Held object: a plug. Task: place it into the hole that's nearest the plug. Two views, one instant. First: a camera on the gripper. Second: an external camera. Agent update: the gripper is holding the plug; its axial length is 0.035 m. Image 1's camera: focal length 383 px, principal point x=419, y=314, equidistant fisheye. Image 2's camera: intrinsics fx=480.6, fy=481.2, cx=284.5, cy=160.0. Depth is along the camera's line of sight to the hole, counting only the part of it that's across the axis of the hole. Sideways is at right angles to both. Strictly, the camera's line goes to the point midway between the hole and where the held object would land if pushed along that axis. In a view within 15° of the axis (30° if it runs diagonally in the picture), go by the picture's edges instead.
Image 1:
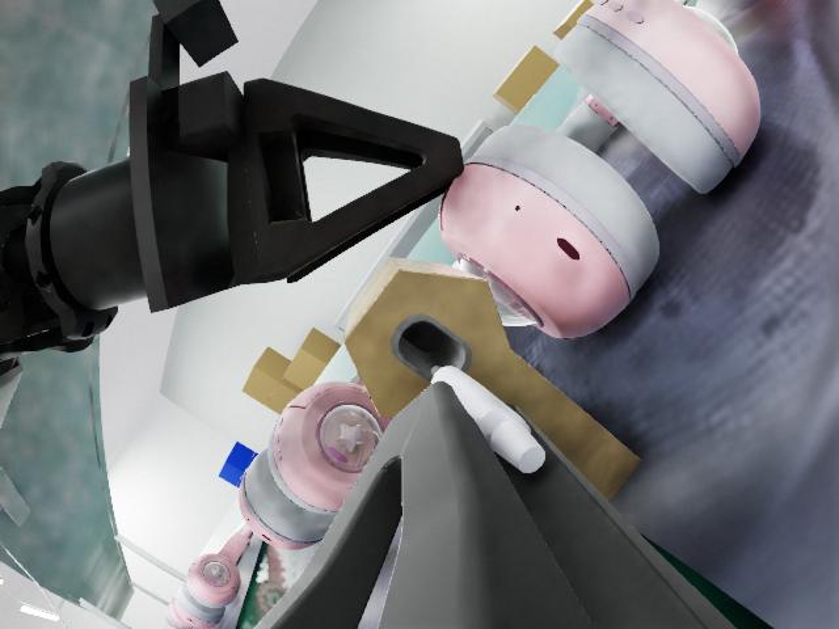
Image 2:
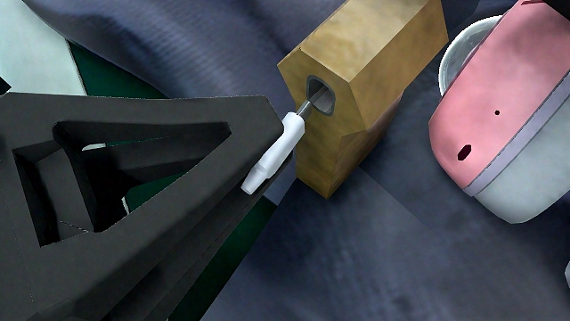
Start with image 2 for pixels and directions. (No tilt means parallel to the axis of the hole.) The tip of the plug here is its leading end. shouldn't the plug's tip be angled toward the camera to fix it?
no
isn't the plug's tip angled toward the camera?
yes
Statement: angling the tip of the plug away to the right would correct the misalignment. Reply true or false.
true
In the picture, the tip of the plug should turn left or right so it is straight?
right
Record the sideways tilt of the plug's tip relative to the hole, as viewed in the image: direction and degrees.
Left, 8°
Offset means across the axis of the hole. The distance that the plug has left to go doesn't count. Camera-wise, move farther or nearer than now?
Nearer
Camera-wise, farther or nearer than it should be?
Farther
